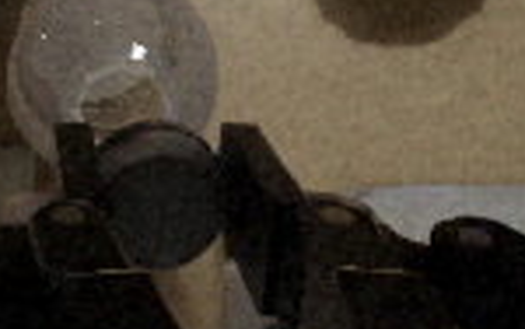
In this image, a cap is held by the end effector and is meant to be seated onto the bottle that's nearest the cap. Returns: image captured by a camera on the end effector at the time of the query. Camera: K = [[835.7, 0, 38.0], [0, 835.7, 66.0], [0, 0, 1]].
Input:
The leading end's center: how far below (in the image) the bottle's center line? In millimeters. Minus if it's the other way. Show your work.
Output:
Leading end at (151, 187), bottle at (123, 111)
Gap along the axis ≈ 39.0 mm
Pushed straight on, it lands at (133, 144)
Its miss has a component of 33.1 px down in the image
Scale that way ≈ 3.91 px/mm
Offset = 33.1 / 3.91 = 8.5 mm
Answer: 8.5
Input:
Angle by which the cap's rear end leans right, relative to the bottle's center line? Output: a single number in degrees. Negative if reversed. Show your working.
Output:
Leading end at (151, 187)
10 mm back along its center line: (160, 210)
If it were straight, that would be at (157, 202)
The difference has a component of 3.0 px right
At about 5.17 px/mm, that's 3.0 / 5.17 = 0.6 mm
Its rear end leans asin(0.6 / 10) = 3° that way, so its leading end points left
Answer: 3
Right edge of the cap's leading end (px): (223, 186)
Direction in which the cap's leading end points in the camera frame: [-0.04, -0.31, 0.95]
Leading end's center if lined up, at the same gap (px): (138, 147)
